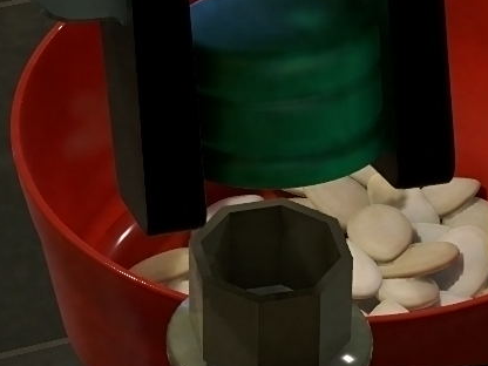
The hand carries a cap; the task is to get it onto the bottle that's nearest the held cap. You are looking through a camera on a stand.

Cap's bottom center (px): (280, 148)
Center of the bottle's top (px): (270, 248)
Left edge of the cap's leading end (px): (173, 155)
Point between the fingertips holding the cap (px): (280, 181)
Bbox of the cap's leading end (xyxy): [173, 106, 386, 193]
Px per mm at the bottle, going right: 8.0
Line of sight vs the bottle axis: 50°
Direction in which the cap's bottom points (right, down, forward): [0.05, 0.90, 0.43]
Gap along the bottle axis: 19.0 mm
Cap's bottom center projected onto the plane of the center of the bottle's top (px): (278, 268)
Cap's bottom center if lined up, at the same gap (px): (272, 129)
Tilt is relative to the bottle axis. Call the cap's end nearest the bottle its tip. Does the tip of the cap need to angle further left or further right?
Further left
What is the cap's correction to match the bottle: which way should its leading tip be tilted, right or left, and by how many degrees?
Left, 5 degrees
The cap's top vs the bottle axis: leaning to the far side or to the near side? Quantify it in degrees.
Far side, 15°
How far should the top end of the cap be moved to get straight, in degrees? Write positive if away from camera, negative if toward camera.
-15°
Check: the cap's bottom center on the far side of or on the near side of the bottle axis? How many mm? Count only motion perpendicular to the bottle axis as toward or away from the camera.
Near side, 3.7 mm
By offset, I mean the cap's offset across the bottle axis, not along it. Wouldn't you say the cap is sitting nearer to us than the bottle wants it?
Yes
